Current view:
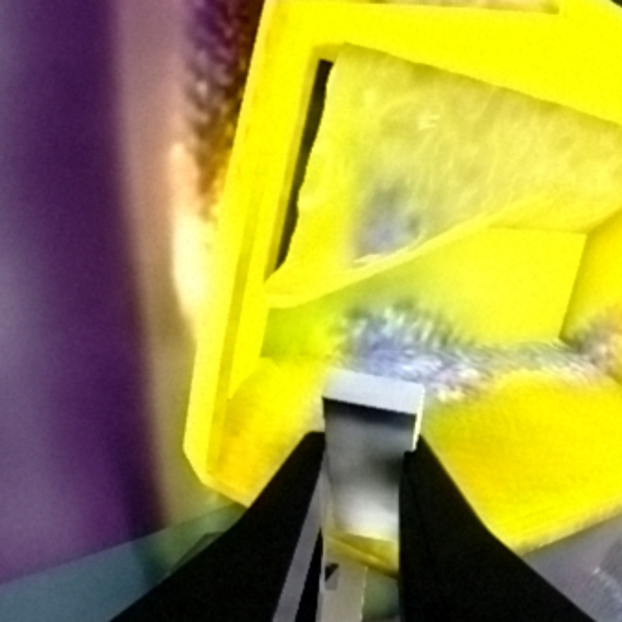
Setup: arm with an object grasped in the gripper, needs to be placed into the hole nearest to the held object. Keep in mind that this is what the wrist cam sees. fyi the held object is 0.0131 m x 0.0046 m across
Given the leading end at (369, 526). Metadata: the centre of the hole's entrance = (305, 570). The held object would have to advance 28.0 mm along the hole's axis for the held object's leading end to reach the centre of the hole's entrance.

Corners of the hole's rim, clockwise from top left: (274, 549), (340, 564), (336, 591), (269, 577)
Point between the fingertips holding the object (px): (364, 460)
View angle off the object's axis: 19°
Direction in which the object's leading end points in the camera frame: [-0.05, 0.67, 0.74]
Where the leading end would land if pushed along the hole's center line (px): (335, 567)
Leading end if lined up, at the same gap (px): (334, 529)
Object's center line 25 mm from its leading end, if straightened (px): (409, 474)
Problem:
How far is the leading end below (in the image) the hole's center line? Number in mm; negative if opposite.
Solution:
-2
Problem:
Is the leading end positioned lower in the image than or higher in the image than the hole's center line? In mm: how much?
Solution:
2 mm higher
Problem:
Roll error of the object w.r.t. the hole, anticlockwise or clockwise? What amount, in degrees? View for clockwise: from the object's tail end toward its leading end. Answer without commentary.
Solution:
5° clockwise
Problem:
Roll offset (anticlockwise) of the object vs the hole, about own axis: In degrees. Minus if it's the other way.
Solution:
-5
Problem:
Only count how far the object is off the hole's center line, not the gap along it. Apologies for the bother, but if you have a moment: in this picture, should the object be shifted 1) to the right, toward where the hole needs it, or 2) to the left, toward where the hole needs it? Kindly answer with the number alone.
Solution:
2
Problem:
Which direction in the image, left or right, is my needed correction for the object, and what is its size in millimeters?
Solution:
Left, 7 mm
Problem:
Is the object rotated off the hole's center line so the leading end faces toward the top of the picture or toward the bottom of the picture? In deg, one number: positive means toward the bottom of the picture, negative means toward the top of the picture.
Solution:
-3
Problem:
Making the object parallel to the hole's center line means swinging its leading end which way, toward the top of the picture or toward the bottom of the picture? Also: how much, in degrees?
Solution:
3° down
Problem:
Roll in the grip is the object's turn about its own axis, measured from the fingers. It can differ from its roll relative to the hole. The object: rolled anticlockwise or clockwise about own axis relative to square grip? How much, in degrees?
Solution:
10° clockwise
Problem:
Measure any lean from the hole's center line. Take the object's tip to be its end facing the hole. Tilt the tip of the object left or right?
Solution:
Left
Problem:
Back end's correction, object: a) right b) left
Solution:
a
